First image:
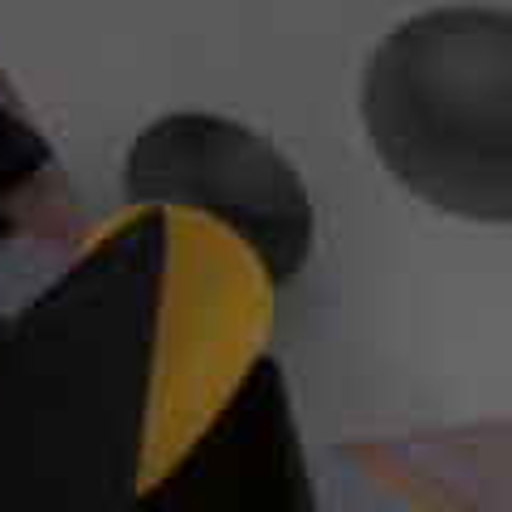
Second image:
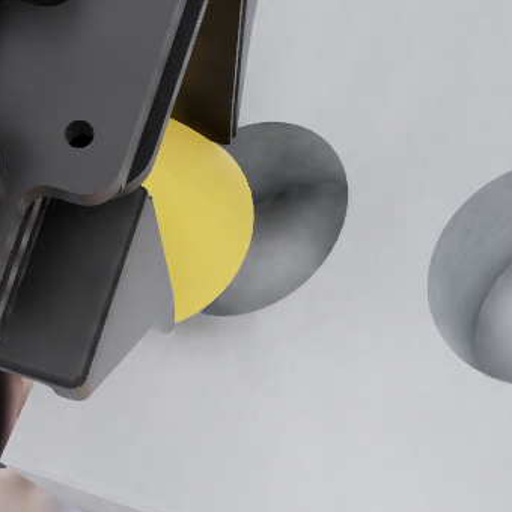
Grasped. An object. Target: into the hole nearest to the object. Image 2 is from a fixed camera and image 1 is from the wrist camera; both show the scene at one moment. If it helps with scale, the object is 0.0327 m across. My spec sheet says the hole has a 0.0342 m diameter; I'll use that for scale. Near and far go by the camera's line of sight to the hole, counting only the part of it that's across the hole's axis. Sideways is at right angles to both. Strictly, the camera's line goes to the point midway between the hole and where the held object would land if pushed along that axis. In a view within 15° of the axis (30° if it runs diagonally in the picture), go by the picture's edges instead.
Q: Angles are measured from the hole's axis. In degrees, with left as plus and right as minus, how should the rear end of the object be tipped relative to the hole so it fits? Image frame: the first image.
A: +9°
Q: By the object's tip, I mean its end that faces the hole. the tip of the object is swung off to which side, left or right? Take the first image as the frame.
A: left
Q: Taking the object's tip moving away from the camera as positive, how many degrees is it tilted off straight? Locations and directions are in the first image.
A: 6°
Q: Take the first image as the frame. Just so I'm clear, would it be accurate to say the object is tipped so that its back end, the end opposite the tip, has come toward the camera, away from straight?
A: Yes
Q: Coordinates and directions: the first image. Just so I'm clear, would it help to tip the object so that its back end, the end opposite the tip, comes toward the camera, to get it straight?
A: No
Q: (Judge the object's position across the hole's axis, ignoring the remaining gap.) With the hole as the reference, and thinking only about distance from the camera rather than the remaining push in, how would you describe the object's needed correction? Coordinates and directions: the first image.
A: Closer to the camera
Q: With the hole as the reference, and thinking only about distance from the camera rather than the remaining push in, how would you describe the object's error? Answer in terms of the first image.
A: Further from the camera than the target
